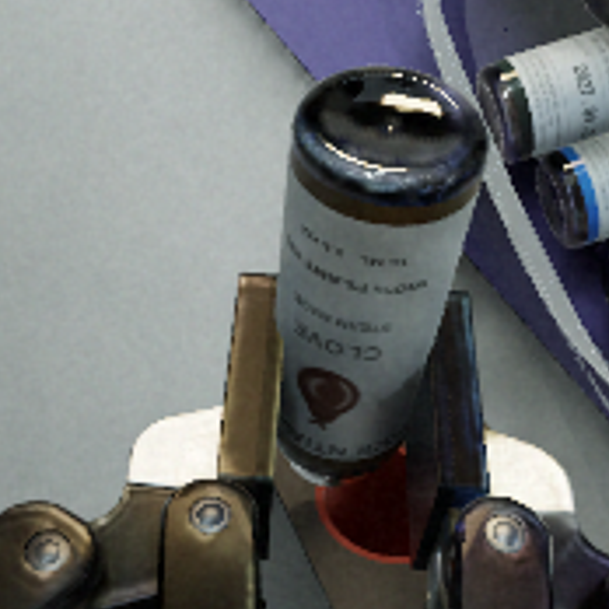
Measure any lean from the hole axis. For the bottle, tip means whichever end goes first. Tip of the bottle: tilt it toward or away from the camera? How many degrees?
Toward, 7°
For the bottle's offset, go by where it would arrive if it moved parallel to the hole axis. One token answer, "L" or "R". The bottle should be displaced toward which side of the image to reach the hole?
R
